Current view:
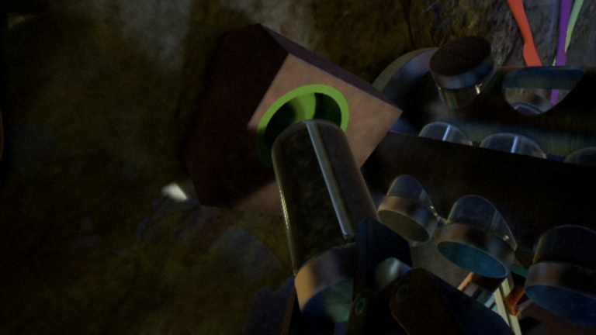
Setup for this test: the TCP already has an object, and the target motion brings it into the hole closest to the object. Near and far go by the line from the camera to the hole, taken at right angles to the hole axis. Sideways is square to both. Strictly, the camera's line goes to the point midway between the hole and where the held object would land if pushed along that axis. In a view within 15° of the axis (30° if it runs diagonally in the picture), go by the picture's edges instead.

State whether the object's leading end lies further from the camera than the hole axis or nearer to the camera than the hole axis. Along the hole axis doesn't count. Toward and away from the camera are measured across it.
Further
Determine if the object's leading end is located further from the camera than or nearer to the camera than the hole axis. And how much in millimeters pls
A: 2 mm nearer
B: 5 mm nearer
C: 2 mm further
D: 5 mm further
D
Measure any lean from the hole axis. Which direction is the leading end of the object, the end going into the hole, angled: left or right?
right
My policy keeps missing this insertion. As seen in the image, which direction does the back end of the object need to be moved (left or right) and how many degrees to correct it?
Right, 15 degrees
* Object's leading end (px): [308, 146]
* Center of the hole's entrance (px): [303, 131]
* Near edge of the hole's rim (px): [283, 104]
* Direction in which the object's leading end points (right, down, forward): [-0.18, -0.72, 0.67]
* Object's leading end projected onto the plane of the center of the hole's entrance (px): [303, 139]
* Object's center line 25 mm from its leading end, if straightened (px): [329, 173]
